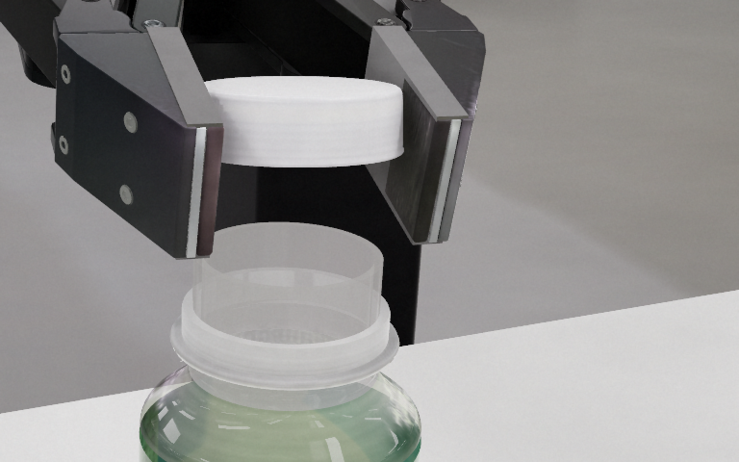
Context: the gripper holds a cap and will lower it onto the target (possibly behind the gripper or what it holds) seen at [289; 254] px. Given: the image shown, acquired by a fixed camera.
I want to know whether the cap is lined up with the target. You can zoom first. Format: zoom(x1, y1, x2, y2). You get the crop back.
zoom(140, 50, 510, 420)
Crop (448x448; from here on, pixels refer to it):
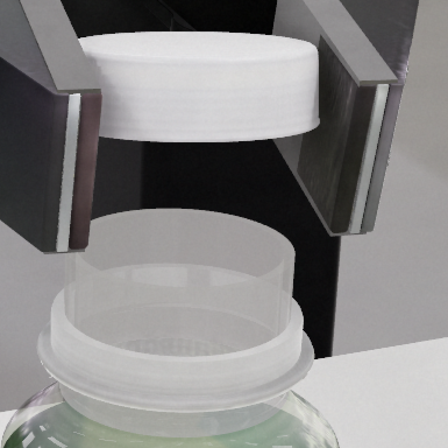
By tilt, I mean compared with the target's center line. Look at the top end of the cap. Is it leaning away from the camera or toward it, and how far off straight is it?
Away from the camera, 8 degrees
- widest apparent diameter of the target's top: 230 px
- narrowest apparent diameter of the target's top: 82 px
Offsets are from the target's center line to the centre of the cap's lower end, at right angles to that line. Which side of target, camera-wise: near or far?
Far.
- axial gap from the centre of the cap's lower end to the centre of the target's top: 17.7 mm
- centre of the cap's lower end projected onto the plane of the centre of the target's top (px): (185, 231)
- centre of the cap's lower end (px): (190, 121)
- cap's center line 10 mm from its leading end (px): (190, 56)
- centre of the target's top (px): (180, 247)
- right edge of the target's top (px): (296, 252)
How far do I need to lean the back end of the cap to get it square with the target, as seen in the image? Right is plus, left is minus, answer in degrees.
2°
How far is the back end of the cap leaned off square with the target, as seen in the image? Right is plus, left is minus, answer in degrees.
-2°
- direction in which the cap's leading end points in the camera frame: [-0.01, 0.98, 0.20]
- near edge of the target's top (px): (178, 291)
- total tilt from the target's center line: 8°
